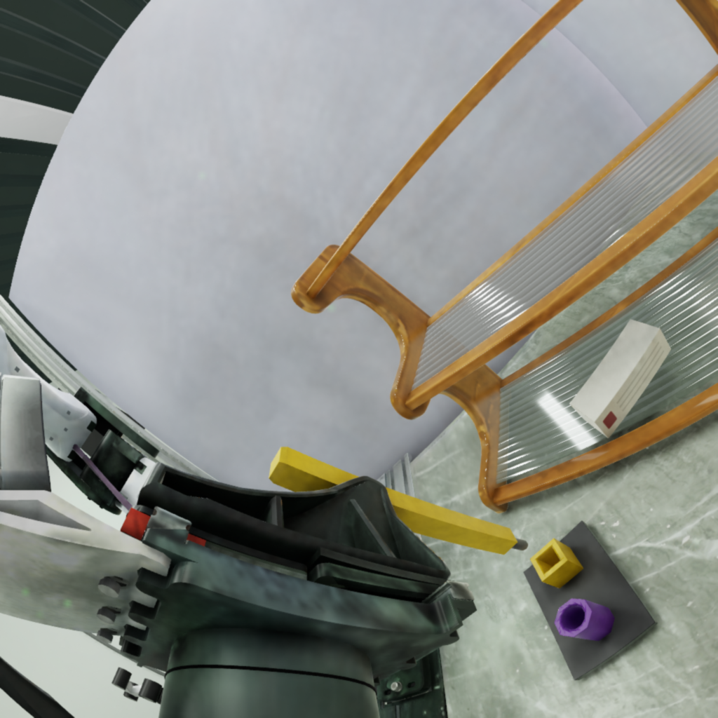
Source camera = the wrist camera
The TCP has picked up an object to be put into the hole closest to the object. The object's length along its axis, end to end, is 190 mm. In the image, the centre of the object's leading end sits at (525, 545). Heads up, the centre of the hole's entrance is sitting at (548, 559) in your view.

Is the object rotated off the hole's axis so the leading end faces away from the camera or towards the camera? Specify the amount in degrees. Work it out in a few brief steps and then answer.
If it were straight, the object would be seen about 39° from end-on
It's seen about 38° from end-on
Its back end leans 39 - 38 = 1° towards the camera, so its leading end points away from the camera
Answer: 1° away
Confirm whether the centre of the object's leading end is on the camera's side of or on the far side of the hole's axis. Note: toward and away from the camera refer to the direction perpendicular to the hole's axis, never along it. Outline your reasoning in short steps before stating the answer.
Leading end at (525, 545), hole at (548, 559)
Gap along the axis ≈ 30.4 mm
Pushed straight in, it lands at (545, 556)
Its miss has a component of 4.2 px away from the camera
Scale that way ≈ 0.97 px/mm
Offset = 4.2 / 0.97 = 4.3 mm
Answer: far side
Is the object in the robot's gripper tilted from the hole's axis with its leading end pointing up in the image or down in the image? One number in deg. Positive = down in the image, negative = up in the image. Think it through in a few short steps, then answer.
Leading end at (525, 545)
50 mm back along its center line: (480, 534)
If it were straight, that would be at (484, 523)
The difference has a component of 11.3 px down in the image
At about 1.53 px/mm, that's 11.3 / 1.53 = 7.4 mm
Its back end leans asin(7.4 / 50) = 9° that way, so its leading end points up in the image
Answer: -9
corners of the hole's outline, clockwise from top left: (535, 559), (551, 545), (560, 560), (544, 573)
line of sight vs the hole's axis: 35°
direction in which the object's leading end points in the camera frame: [0.85, 0.45, 0.28]
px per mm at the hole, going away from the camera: 1.0
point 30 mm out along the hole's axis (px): (528, 549)
